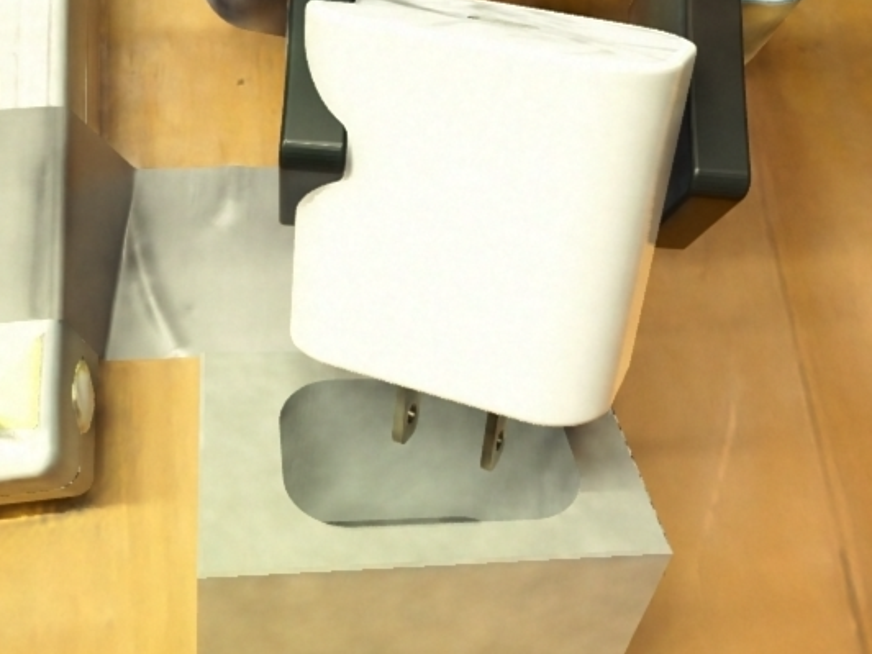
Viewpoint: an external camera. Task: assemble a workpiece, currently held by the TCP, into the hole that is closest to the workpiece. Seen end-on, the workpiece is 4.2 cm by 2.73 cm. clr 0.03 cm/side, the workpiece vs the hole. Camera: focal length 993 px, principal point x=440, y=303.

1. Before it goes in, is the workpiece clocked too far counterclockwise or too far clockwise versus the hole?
clockwise

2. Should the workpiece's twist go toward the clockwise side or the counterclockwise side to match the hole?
counterclockwise

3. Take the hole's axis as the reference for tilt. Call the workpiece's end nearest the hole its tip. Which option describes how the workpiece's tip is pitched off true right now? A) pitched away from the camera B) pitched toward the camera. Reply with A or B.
B

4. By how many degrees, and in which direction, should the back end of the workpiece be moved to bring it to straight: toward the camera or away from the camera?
13°, toward the camera

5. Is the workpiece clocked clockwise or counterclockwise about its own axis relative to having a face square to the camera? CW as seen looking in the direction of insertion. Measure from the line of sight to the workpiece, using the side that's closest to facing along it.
Clockwise

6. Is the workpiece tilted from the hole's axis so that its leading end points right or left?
Right

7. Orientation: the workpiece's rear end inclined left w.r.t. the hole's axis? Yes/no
Yes

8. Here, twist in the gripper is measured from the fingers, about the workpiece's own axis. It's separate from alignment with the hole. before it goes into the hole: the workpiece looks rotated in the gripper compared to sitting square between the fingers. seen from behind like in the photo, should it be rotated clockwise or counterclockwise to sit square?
counterclockwise

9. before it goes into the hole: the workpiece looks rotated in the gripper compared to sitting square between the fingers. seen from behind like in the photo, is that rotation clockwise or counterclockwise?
clockwise

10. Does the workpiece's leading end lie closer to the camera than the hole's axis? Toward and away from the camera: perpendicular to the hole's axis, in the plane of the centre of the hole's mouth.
Yes

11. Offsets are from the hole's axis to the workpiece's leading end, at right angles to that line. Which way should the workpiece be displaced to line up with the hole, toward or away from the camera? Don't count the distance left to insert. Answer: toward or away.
away

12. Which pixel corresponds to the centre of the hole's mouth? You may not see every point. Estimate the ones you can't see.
x=429, y=445

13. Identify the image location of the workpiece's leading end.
x=447, y=451

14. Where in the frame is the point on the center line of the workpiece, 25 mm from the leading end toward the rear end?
x=468, y=285

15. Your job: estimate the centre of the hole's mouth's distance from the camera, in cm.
14.6 cm

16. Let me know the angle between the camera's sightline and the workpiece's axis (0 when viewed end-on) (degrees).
56

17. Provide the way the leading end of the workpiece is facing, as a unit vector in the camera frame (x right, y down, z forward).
[-0.11, 0.90, 0.43]

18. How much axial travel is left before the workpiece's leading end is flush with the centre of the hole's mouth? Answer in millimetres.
6 mm

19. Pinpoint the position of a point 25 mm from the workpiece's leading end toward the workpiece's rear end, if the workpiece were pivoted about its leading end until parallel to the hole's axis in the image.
x=479, y=311

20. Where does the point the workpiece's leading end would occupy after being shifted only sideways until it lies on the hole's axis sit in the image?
x=435, y=417

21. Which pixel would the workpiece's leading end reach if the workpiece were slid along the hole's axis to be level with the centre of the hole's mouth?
x=440, y=479

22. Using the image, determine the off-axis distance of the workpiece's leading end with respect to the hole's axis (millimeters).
6
